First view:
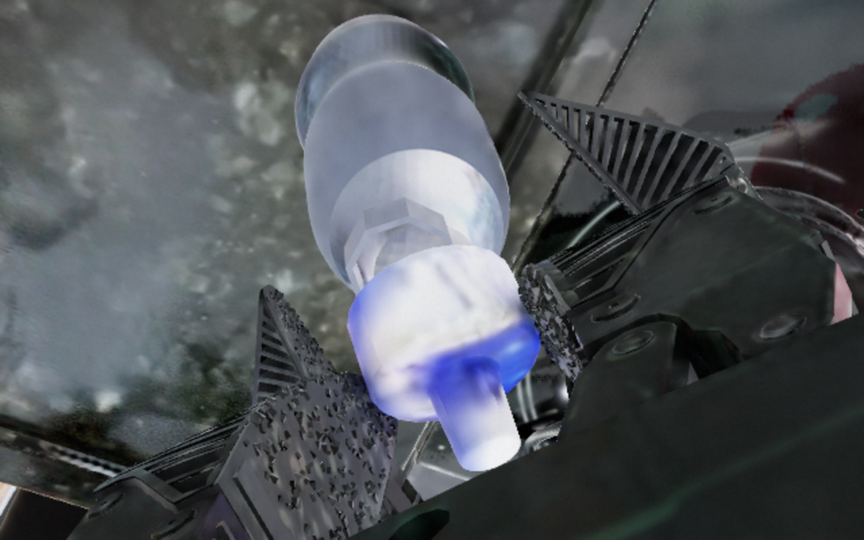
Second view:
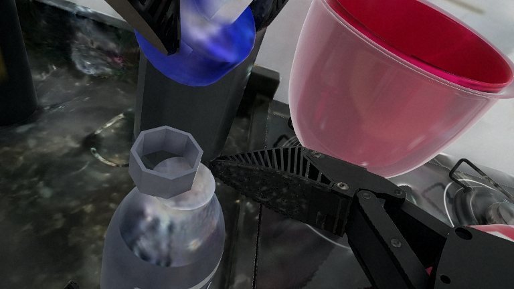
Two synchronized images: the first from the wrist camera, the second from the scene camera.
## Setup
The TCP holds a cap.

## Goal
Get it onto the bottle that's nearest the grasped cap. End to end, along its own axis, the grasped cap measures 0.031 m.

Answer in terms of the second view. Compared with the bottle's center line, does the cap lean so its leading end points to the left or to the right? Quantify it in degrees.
left, 19.8°
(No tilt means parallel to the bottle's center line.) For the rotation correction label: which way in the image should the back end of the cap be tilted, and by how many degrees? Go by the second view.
Left, 19.8°
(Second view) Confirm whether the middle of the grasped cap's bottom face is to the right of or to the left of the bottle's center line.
left
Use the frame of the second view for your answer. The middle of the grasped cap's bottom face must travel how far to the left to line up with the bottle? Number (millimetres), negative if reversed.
-1.5
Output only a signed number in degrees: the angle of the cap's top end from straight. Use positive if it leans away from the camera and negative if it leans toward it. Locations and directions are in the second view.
-22.6
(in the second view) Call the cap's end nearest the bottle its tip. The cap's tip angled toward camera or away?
away
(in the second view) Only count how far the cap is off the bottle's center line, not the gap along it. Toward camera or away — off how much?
9.9 mm away from the camera.
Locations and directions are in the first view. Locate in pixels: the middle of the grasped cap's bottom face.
(430, 302)
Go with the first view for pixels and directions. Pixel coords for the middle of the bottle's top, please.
(404, 271)
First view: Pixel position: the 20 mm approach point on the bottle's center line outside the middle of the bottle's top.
(412, 311)
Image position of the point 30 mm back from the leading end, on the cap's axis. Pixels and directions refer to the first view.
(489, 450)
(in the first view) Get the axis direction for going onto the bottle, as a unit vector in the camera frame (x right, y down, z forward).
[-0.11, -0.38, 0.92]
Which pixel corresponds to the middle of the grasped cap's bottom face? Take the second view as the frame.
(185, 38)
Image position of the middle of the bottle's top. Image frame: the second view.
(168, 150)
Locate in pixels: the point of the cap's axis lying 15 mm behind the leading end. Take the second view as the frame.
(211, 9)
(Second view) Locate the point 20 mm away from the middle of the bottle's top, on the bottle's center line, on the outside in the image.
(177, 108)
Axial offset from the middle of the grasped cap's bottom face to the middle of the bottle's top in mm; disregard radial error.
38.0 mm
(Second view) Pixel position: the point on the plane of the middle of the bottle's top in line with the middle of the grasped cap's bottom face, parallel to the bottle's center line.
(168, 130)
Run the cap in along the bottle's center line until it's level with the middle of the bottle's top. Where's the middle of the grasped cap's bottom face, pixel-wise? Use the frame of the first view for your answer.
(411, 226)
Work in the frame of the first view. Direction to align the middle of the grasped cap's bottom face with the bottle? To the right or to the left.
left
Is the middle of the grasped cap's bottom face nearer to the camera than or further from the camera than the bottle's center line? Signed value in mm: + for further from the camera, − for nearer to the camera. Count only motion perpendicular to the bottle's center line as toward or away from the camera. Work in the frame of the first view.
-9.4
